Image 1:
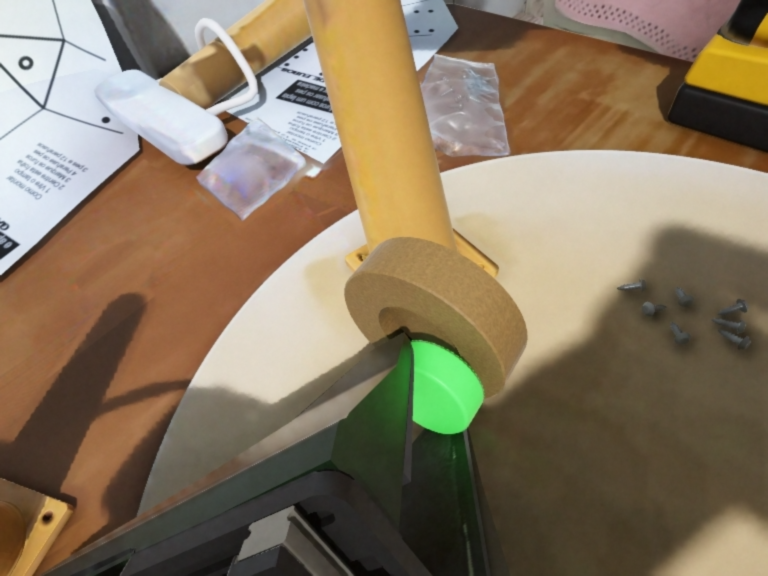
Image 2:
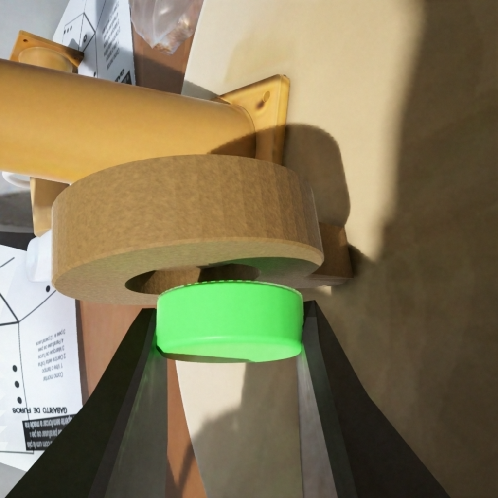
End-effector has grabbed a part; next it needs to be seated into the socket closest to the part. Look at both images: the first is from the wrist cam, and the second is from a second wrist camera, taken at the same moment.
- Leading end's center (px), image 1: (439, 376)
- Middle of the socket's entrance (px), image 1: (418, 340)
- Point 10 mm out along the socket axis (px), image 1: (403, 361)
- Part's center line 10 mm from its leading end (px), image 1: (424, 398)
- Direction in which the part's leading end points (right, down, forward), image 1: [0.55, -0.61, 0.58]
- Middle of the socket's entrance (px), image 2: (194, 280)
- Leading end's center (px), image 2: (230, 301)
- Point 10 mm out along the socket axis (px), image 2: (197, 319)
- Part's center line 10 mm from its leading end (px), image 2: (231, 346)
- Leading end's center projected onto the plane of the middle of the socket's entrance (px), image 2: (226, 267)
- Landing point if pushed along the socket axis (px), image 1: (451, 358)
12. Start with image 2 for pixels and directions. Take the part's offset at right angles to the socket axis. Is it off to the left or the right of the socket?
right
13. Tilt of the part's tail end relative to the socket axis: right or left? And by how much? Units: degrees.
Left, 6°
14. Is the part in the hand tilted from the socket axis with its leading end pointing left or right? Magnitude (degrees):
Right, 6°
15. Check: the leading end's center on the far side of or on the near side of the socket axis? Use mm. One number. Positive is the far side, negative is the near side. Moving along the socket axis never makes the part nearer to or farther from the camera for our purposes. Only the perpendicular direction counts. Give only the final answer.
-10.7
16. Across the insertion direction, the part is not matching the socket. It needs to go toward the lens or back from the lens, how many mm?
Back from the lens, 10.7 mm.
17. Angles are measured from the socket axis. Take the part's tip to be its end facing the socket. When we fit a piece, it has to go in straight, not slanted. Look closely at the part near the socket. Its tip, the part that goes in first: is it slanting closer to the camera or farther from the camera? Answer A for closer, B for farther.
B
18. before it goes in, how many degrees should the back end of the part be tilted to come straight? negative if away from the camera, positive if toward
-5°
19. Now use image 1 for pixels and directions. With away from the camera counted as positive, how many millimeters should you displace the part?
3.2 mm
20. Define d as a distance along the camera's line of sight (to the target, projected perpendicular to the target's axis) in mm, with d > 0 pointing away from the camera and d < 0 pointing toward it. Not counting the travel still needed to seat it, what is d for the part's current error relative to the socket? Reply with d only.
-3.2
